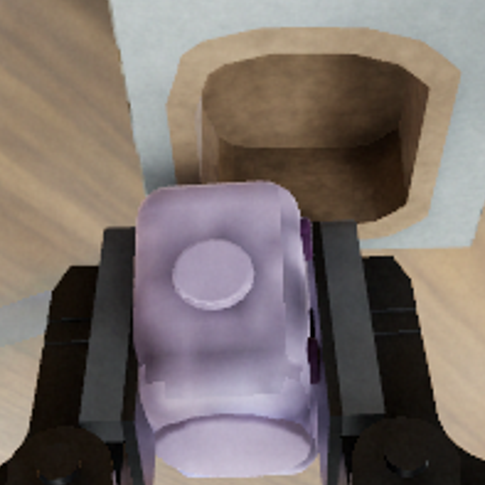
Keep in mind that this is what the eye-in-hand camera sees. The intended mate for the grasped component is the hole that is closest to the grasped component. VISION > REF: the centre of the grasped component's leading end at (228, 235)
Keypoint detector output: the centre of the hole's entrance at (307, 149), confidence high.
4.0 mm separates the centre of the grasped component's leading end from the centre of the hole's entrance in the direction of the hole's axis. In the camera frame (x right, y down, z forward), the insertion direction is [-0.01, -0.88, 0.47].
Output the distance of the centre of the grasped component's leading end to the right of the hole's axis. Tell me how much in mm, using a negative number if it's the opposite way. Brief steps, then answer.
Leading end at (228, 235), hole at (307, 149)
Gap along the axis ≈ 4.0 mm
Pushed straight in, it lands at (228, 212)
Its miss has a component of 81.0 px left
Scale that way ≈ 7.0 px/mm
Offset = 81.0 / 7.0 = 11.6 mm
Answer: -11.6
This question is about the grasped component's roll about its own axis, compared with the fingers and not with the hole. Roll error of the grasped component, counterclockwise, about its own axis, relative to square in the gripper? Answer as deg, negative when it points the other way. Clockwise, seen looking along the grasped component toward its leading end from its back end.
6
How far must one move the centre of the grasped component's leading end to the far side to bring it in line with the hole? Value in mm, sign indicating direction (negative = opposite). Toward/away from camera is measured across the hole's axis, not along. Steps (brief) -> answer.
Leading end at (228, 235), hole at (307, 149)
Gap along the axis ≈ 4.0 mm
Pushed straight in, it lands at (228, 212)
Its miss has a component of 60.7 px to the far side
Scale that way ≈ 3.97 px/mm
Offset = 60.7 / 3.97 = 15.3 mm
Answer: -15.3
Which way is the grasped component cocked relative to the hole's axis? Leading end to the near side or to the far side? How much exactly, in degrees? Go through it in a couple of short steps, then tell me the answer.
Leading end at (228, 235)
30 mm back along its center line: (230, 423)
If it were straight, that would be at (229, 425)
The difference has a component of 2.3 px to the near side
At about 2.76 px/mm, that's 2.3 / 2.76 = 0.8 mm
Its back end leans asin(0.8 / 30) = 2° that way, so its leading end points to the far side
Answer: Far side, 2°
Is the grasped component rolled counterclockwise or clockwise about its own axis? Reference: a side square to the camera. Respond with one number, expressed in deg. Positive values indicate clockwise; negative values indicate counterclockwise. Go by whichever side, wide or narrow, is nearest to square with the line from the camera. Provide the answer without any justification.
-7
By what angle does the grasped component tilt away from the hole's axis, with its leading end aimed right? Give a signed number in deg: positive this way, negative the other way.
0
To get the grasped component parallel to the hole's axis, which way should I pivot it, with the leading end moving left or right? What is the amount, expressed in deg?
0°
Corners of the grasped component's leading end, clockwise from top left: (142, 181), (286, 168), (302, 281), (180, 291)
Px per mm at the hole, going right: 7.3
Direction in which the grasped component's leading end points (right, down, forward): [-0.01, -0.87, 0.50]
